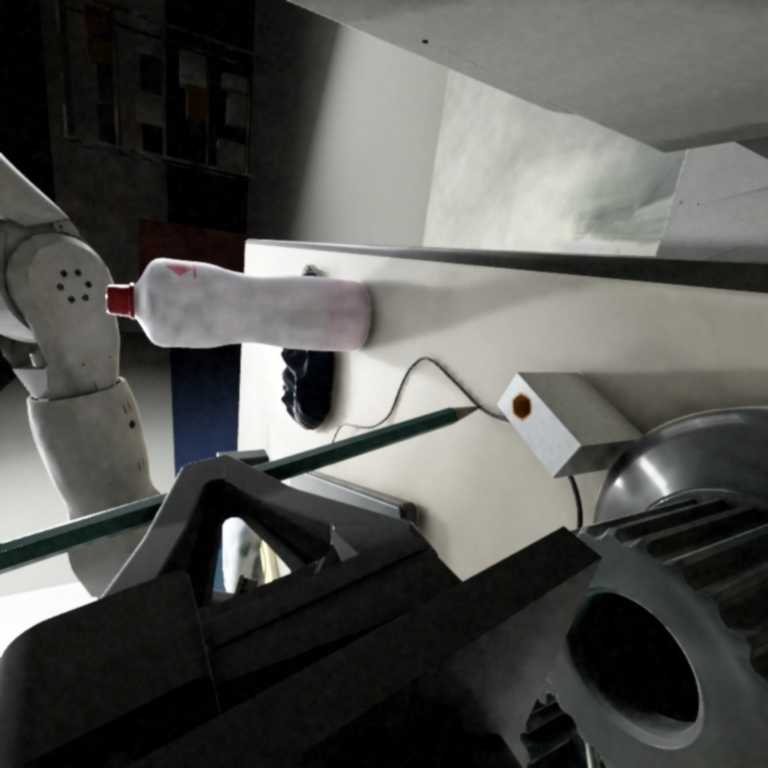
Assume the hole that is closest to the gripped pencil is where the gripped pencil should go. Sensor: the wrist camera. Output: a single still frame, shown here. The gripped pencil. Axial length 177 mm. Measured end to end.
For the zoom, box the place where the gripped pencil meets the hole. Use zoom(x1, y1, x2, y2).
zoom(400, 280, 580, 460)
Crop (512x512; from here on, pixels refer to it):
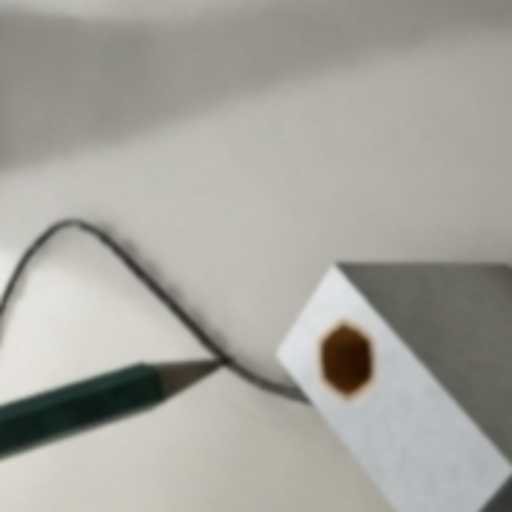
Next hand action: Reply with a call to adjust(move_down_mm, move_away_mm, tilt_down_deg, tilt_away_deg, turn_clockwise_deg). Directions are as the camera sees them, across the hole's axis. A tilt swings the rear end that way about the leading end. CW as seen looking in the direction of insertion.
adjust(1.2, 8.3, -11, 2, 0)
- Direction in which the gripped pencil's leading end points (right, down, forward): [0.84, -0.20, 0.50]
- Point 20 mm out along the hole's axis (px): (259, 364)
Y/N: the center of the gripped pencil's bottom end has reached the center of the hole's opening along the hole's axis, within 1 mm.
No
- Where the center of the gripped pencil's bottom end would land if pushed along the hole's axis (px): (382, 350)
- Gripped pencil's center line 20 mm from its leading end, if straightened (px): (132, 362)
